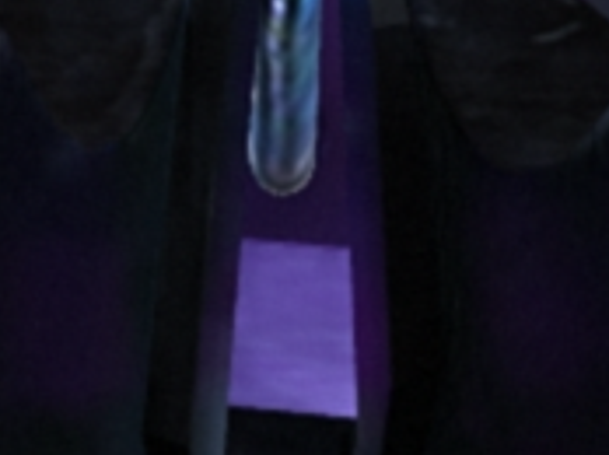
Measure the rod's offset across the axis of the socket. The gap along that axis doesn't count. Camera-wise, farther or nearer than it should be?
Nearer
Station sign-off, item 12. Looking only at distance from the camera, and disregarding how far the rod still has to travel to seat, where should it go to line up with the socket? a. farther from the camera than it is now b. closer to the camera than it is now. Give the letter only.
a
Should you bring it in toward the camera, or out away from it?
Out away from it
